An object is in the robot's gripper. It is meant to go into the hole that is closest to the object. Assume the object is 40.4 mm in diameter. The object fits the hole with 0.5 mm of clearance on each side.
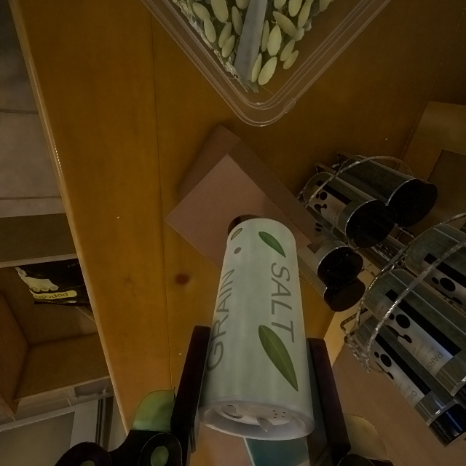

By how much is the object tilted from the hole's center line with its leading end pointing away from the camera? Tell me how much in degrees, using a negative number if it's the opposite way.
-0.7
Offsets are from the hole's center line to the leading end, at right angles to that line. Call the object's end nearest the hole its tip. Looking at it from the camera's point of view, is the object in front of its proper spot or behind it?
front
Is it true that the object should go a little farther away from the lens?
Yes
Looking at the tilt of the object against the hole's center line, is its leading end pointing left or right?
Left
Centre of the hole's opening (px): x=252, y=237
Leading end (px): x=260, y=243
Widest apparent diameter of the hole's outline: 54 px
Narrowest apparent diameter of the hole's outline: 41 px
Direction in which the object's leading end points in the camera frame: [0.11, -0.64, 0.76]
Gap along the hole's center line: 35.7 mm
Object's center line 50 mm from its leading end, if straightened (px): x=236, y=308
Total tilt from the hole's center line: 12.1°
